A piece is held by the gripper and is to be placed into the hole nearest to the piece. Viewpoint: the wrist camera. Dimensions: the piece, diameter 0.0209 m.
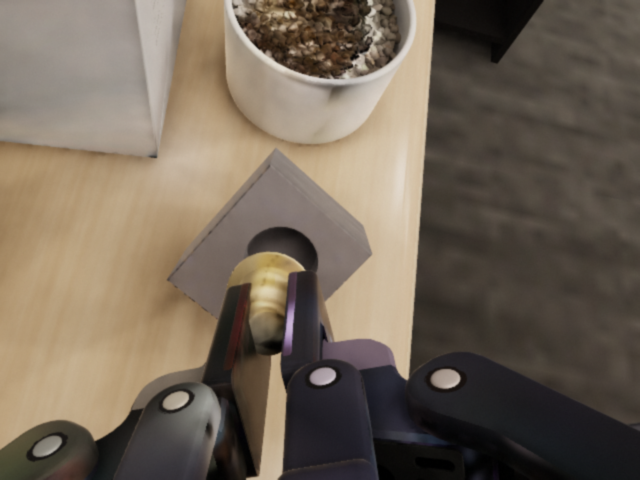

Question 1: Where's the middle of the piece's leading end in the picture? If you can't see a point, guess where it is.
(269, 292)
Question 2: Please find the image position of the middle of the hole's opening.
(280, 262)
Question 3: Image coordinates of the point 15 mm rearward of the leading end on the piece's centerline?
(265, 318)
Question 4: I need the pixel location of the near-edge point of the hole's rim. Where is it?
(286, 226)
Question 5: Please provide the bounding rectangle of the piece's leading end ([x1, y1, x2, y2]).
[227, 251, 312, 331]
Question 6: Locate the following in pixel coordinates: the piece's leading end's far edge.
(264, 331)
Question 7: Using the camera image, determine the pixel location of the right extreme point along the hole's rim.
(317, 267)
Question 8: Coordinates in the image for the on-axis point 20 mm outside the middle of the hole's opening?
(277, 287)
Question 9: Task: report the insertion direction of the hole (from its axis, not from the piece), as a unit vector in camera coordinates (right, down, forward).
[-0.02, -0.31, 0.95]
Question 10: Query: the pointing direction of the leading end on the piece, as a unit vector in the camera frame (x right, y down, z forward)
[-0.02, -0.29, 0.96]
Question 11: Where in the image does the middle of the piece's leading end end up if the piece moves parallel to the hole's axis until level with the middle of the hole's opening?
(278, 241)
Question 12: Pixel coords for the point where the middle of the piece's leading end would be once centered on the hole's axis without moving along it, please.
(273, 318)
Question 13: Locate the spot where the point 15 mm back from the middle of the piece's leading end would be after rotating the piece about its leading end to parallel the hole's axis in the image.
(265, 319)
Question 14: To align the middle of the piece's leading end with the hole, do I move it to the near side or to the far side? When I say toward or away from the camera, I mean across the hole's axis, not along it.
far side
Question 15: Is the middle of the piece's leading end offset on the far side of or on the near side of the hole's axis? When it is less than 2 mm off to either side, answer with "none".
near side
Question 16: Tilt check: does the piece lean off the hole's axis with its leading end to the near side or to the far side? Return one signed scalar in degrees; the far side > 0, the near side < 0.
1.4
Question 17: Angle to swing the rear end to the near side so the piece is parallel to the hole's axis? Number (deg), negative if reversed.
-1.4
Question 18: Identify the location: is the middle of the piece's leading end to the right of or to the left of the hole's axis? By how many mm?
1.8 mm left
